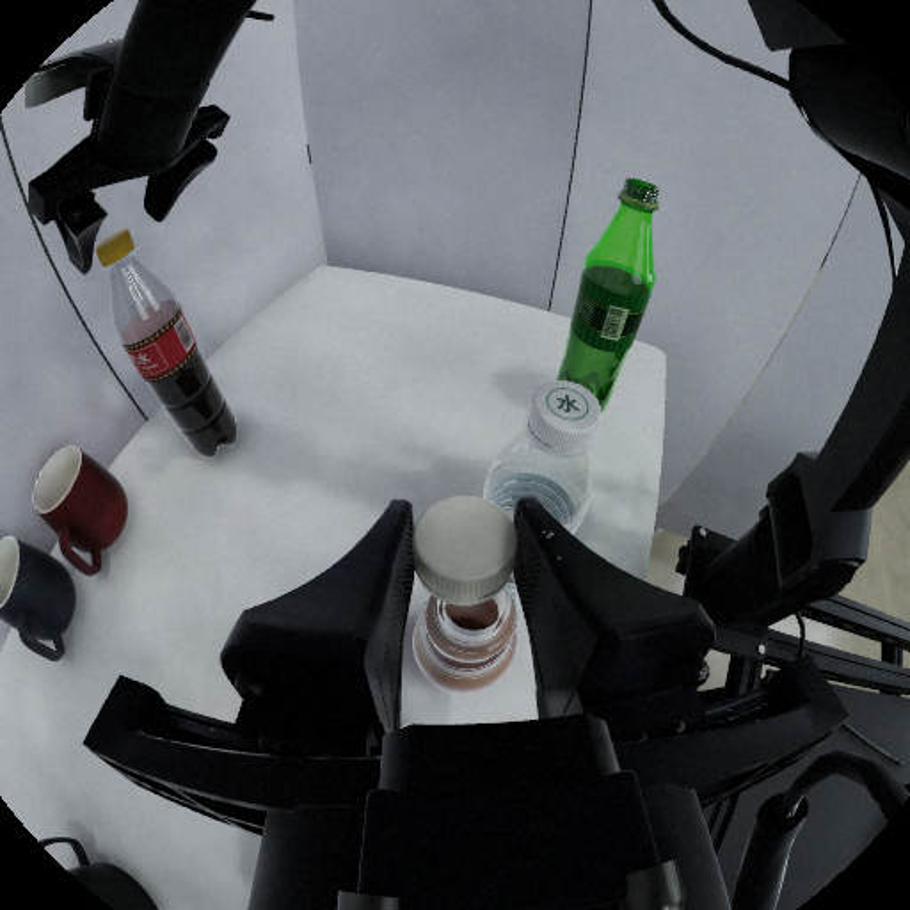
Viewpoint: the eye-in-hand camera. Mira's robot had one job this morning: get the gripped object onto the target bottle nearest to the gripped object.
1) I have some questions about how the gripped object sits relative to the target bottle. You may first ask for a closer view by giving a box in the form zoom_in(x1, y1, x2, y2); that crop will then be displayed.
zoom_in(360, 470, 550, 660)
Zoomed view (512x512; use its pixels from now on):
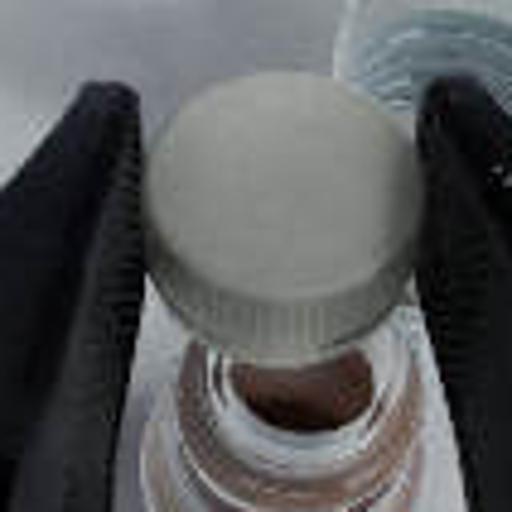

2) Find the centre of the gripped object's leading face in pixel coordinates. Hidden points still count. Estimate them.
[280, 248]

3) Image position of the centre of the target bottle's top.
[308, 352]

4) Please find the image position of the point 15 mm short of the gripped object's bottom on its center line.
[283, 178]

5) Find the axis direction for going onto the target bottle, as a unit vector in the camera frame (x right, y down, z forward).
[-0.01, 0.59, 0.81]

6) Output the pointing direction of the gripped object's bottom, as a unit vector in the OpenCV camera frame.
[0.00, 0.72, 0.69]

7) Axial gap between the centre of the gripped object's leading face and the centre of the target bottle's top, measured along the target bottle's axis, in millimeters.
10.8 mm

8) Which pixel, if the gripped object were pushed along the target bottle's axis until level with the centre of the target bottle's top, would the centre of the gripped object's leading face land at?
[277, 277]

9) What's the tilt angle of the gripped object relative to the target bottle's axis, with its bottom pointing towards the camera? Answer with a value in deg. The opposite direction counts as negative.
10

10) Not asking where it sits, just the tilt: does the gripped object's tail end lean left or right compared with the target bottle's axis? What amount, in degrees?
left, 2°

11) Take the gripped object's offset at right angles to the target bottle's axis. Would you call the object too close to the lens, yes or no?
No

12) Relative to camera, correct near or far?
Near

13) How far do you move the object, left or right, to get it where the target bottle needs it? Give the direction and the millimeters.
5.3 mm right

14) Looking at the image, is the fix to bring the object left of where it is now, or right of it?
The fix is to bring it right.

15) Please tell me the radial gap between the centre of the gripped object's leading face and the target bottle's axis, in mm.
11.0 mm
